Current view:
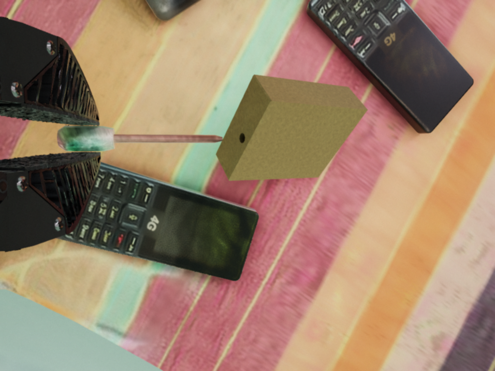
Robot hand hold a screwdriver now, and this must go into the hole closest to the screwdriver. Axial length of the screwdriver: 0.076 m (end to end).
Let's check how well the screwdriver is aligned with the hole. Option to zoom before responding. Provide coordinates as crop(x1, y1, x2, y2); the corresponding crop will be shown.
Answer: crop(150, 100, 260, 210)
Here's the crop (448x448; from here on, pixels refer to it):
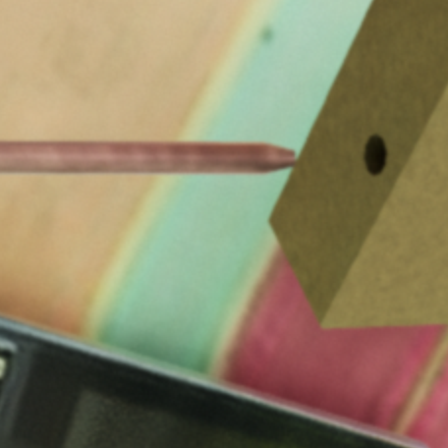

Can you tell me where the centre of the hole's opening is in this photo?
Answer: (375, 154)

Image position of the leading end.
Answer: (294, 158)

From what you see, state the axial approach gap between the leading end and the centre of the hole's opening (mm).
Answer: 7 mm

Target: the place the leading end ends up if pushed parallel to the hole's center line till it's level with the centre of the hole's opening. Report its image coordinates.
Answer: (340, 159)

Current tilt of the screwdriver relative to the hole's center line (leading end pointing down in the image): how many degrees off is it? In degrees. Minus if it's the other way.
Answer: -1

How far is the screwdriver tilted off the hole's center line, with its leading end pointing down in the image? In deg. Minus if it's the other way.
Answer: -1

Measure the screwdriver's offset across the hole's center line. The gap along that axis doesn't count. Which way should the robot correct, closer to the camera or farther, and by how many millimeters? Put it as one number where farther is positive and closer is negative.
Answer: -8 mm

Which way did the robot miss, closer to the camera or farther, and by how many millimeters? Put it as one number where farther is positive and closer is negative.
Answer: +8 mm

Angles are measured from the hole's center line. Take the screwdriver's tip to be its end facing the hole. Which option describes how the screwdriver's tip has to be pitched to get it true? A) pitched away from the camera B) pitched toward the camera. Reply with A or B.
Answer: A

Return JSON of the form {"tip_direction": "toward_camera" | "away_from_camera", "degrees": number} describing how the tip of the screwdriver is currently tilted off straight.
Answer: {"tip_direction": "toward_camera", "degrees": 22}
